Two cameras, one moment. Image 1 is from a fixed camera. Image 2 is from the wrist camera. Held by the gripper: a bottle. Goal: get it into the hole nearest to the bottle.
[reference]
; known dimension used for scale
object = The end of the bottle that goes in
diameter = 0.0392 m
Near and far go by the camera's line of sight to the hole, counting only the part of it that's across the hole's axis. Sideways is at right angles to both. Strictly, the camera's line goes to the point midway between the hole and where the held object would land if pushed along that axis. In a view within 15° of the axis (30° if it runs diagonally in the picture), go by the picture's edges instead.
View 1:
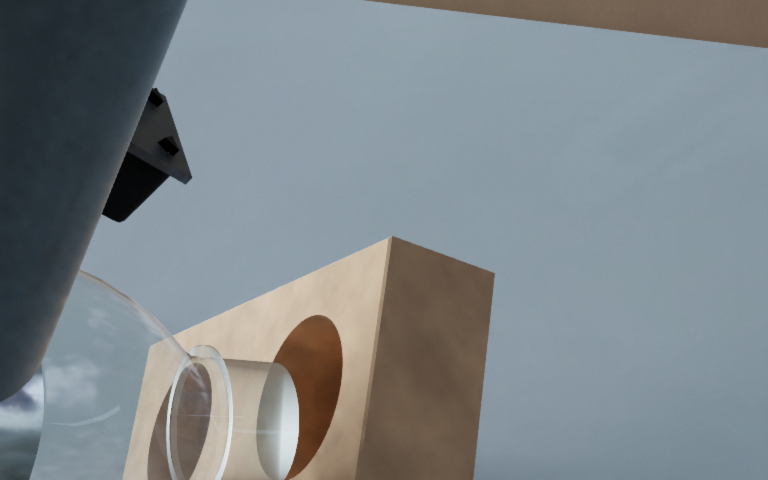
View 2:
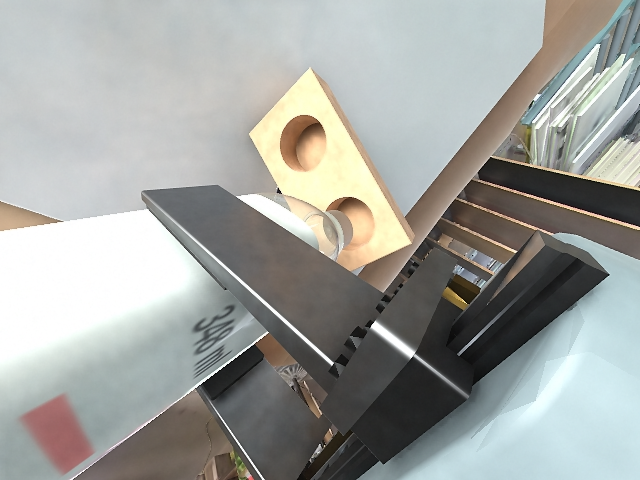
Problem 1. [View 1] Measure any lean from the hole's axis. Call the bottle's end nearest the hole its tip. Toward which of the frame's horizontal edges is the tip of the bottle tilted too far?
Toward the top edge

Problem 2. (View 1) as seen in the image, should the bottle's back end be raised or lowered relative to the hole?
it should be raised.

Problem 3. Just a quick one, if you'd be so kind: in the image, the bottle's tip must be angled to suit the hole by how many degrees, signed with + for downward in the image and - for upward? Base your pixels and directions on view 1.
+11°

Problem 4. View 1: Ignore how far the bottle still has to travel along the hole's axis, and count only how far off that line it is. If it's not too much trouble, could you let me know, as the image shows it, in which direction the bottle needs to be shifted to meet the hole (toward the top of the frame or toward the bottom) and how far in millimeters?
Toward the top of the frame, 9.1 mm

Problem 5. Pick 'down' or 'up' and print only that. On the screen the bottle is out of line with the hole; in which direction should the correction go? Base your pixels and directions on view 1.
up

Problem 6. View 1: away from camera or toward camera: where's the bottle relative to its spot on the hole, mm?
toward camera, 1.4 mm
